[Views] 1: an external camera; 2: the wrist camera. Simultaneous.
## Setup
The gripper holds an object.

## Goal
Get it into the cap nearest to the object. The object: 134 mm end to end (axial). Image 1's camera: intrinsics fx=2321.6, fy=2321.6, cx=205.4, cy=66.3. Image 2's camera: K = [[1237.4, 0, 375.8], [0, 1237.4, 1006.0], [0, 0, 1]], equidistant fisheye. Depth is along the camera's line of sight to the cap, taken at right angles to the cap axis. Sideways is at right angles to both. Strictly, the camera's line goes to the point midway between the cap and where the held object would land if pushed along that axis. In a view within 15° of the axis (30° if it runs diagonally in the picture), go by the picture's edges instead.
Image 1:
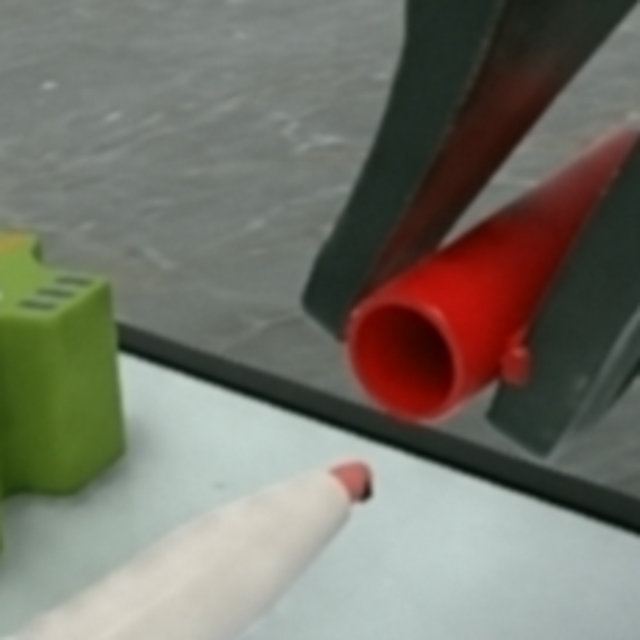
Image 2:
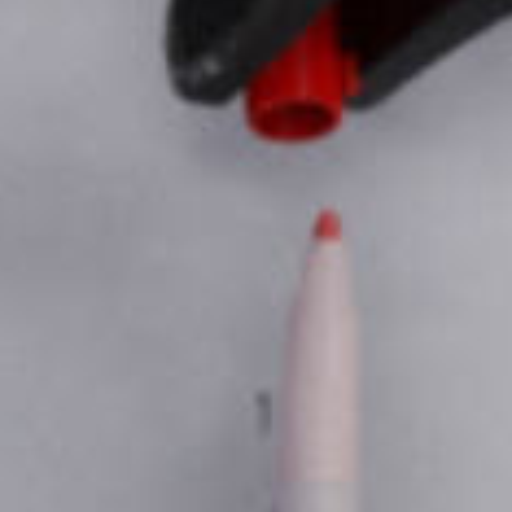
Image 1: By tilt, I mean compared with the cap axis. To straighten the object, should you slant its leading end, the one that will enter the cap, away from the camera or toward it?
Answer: away
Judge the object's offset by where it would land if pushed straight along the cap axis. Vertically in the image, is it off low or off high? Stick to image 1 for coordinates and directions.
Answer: Low
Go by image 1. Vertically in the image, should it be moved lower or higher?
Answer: Higher
